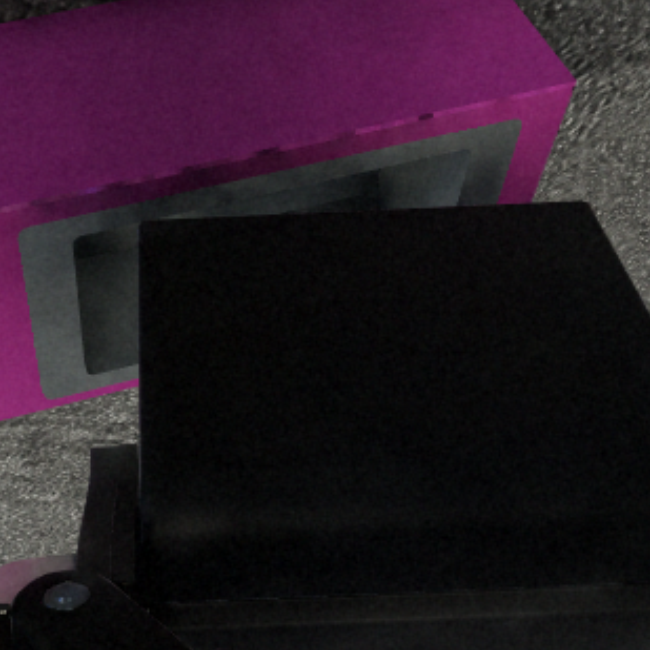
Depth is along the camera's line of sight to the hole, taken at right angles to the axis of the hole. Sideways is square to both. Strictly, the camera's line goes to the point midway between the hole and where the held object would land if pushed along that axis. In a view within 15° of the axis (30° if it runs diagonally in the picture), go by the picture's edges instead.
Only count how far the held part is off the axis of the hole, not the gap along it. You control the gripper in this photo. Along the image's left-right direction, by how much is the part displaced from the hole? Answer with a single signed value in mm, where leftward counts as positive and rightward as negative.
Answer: -10.0 mm
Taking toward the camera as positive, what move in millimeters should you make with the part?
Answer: -6.0 mm
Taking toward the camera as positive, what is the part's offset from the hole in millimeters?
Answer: 6.0 mm
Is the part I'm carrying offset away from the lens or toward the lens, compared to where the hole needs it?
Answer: It's offset toward the lens.
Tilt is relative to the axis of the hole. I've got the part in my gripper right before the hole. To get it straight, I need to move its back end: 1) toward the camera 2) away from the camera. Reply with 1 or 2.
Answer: 2
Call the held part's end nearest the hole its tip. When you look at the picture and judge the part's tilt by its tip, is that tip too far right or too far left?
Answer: The tip is too far right.
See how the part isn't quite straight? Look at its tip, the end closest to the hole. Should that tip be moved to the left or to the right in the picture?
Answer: Left
